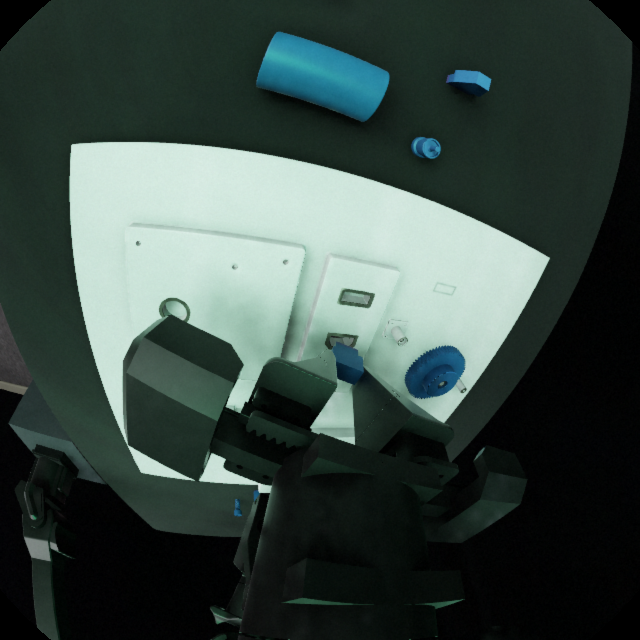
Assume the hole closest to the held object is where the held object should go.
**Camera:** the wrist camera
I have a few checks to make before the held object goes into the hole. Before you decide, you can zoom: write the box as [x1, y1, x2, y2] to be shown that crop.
[300, 310, 400, 410]
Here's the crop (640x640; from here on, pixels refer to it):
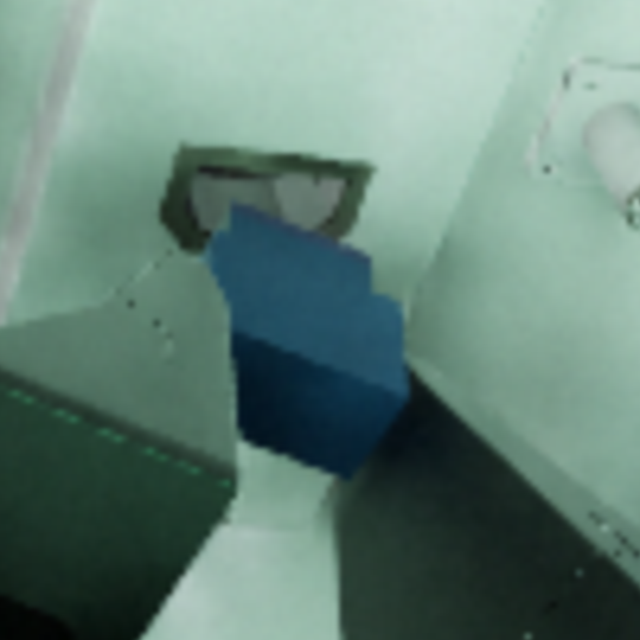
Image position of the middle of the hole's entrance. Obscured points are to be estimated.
(260, 206)
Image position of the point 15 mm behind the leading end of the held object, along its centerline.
(285, 334)
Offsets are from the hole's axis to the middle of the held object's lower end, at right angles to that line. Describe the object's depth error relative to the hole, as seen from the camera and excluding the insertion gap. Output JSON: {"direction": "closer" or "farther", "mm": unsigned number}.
{"direction": "closer", "mm": 2.8}
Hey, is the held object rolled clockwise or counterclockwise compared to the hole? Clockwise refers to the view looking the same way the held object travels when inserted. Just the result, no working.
clockwise
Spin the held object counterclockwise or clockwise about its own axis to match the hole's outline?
counterclockwise
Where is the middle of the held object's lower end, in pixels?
(287, 255)
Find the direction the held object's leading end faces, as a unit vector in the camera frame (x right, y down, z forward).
[0.09, -0.44, 0.89]
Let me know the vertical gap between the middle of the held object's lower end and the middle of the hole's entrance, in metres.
0.0121
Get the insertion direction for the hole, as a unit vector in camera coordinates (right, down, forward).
[-0.16, -0.57, 0.81]
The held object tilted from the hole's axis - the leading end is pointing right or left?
right
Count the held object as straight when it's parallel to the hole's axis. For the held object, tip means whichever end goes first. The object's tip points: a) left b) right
b
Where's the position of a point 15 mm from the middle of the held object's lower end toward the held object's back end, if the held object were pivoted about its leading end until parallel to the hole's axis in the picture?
(321, 350)
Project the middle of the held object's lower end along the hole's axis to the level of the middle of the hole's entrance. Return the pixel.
(262, 186)
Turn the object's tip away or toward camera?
toward
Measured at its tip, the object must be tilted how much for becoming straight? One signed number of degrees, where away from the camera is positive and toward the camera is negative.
-13°
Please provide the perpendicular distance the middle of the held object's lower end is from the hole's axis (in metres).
0.0030
